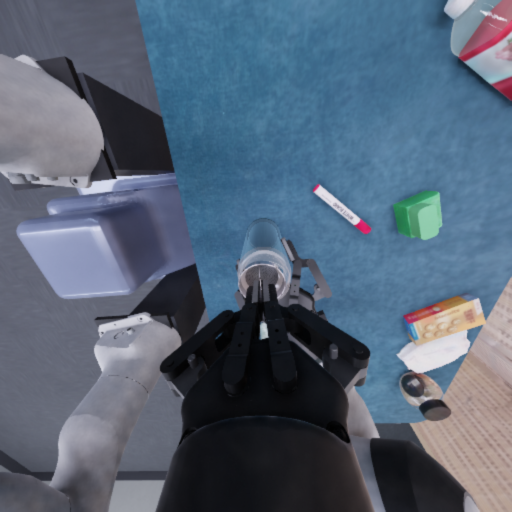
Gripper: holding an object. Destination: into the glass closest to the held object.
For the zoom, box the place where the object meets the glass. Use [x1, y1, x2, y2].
[210, 210, 320, 320]
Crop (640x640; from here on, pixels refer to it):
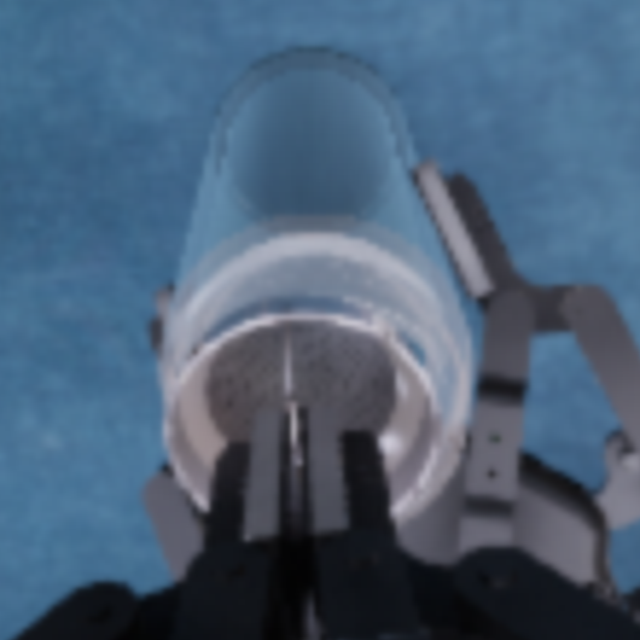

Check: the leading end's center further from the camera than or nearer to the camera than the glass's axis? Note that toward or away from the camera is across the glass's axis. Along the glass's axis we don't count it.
Nearer

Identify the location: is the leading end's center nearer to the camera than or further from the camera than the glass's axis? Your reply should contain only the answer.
Nearer
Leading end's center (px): [301, 392]
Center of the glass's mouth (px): [316, 428]
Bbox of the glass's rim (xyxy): [182, 308, 452, 534]
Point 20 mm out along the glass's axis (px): [318, 486]
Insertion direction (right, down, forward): [0.03, -0.41, 0.91]
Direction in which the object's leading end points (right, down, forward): [0.01, -0.44, 0.90]
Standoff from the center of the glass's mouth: 5.6 mm
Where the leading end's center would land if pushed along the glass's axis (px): [301, 377]
